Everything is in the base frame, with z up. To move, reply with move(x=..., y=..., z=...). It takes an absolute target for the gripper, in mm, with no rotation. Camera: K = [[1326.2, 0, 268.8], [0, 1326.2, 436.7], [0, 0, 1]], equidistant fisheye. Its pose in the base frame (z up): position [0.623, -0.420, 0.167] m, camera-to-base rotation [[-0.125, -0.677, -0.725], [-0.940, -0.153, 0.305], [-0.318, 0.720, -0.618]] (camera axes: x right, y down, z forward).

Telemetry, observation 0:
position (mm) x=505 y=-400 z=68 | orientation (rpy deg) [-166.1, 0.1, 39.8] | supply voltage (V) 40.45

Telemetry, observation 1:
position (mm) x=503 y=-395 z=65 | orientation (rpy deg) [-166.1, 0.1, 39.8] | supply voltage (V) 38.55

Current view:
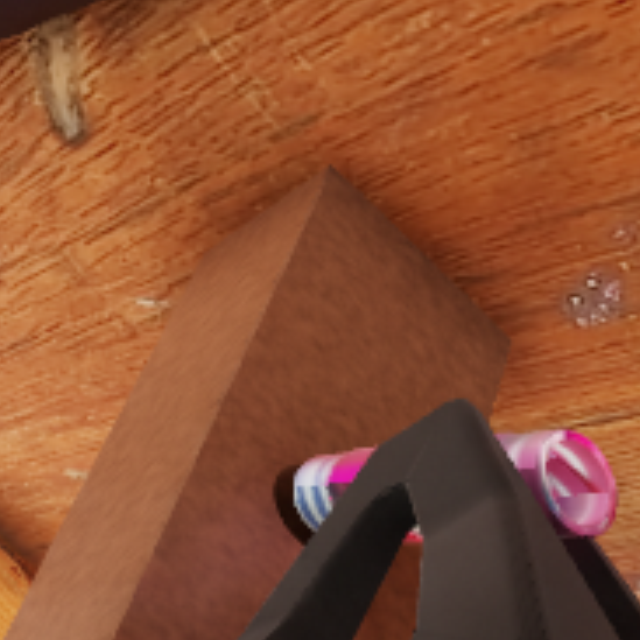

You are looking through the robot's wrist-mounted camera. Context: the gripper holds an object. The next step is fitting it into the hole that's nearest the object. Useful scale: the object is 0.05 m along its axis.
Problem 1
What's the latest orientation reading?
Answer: [-166.1, 0.1, 39.8]
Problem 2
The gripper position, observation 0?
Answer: x=505 y=-400 z=68
